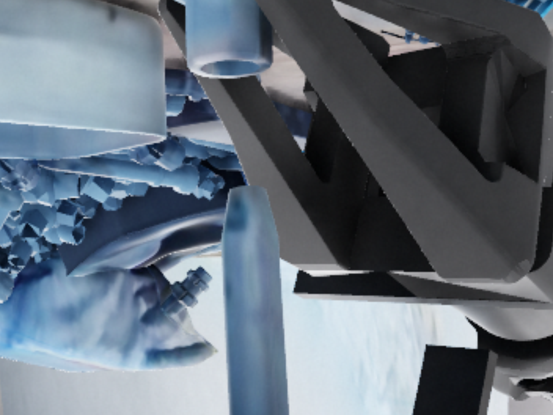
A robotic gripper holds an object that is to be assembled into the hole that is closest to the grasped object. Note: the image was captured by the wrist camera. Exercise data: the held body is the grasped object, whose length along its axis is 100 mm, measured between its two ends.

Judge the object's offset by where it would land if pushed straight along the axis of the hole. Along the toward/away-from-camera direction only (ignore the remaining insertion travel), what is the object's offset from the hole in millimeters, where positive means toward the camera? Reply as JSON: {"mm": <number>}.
{"mm": -6.0}

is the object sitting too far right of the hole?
yes

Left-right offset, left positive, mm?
-2.2 mm

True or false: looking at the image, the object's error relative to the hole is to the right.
True

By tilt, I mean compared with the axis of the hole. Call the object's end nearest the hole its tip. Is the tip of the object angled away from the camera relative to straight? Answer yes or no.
yes

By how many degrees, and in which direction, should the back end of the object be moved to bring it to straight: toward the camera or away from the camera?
11°, away from the camera
